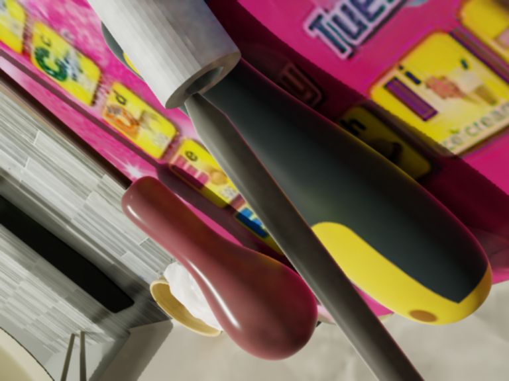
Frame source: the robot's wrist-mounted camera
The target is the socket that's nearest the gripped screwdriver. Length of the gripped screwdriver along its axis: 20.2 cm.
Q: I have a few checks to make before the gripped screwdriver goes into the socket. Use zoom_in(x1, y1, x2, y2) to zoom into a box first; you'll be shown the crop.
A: zoom_in(120, 20, 300, 200)
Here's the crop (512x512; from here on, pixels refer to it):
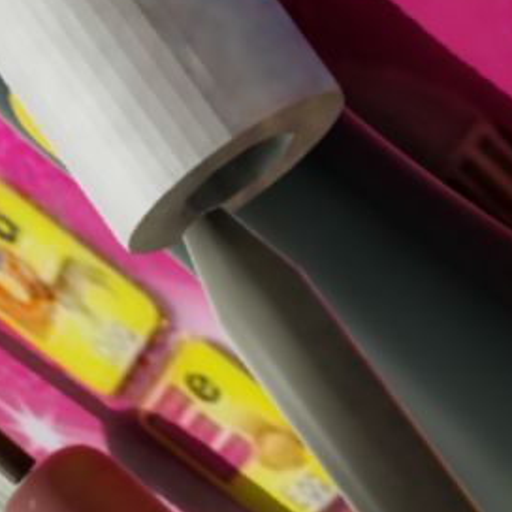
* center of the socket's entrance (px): (237, 175)
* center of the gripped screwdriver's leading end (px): (203, 222)
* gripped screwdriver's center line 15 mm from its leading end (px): (344, 413)
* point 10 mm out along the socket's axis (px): (330, 305)
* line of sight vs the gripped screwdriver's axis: 74.8°
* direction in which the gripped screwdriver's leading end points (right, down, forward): [-0.59, -0.80, 0.07]
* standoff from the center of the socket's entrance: 1 mm
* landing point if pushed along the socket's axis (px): (193, 208)
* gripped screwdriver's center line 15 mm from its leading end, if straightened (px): (342, 416)
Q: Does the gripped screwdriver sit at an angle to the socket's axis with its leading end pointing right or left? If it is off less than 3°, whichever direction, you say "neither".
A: neither
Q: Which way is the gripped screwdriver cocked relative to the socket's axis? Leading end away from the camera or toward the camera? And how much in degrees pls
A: away, 3.0°
